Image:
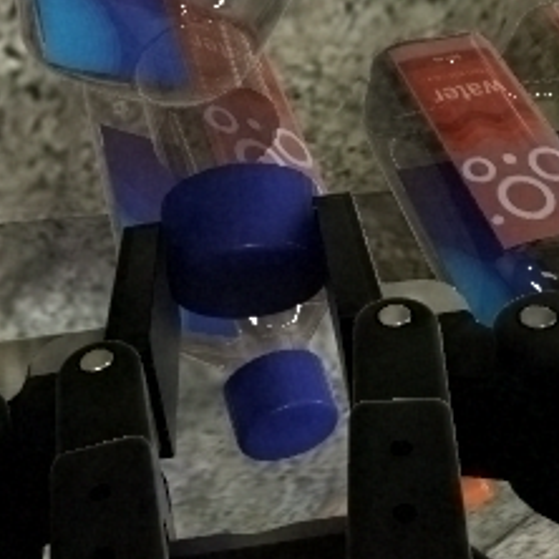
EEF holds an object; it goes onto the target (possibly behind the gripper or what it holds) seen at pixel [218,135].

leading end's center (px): (240, 205)
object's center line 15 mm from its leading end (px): (248, 278)
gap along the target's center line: 14.2 mm
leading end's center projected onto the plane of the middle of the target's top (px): (222, 153)
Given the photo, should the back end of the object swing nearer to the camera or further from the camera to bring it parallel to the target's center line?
nearer
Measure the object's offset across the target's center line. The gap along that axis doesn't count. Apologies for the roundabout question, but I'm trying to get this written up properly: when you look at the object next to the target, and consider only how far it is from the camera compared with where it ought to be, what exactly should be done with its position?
Move it closer to the camera
